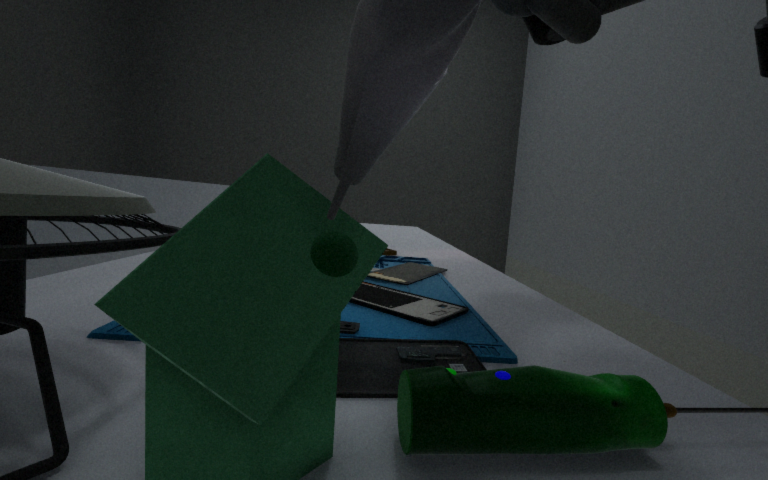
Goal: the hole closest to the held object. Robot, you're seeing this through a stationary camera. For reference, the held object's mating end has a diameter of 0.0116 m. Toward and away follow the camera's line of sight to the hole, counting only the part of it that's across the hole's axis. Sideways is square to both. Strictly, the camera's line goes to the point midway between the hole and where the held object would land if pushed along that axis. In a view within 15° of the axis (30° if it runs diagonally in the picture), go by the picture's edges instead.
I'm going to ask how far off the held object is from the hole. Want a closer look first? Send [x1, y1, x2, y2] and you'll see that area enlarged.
[210, 120, 430, 340]
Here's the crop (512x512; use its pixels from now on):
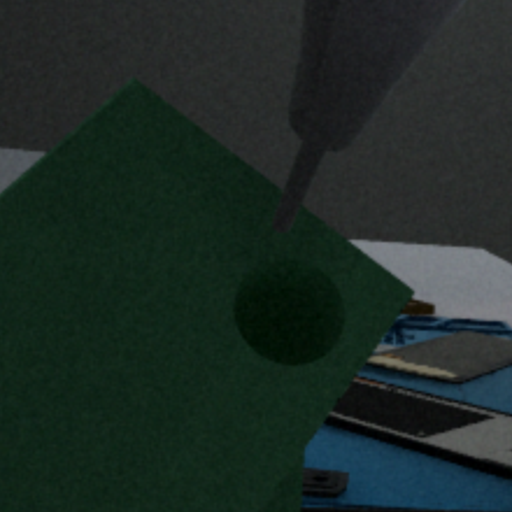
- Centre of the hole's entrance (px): (290, 310)
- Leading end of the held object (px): (281, 224)
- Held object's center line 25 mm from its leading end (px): (348, 63)
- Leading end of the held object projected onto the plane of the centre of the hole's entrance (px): (257, 272)
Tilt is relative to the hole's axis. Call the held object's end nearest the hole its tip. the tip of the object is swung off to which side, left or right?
right
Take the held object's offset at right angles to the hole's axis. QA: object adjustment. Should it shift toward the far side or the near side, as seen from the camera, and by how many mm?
Near side, 2.2 mm
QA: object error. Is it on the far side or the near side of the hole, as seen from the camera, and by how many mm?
Far side, 2.2 mm
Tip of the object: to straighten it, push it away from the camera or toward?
Away
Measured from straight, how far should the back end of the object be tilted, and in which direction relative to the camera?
3°, toward the camera
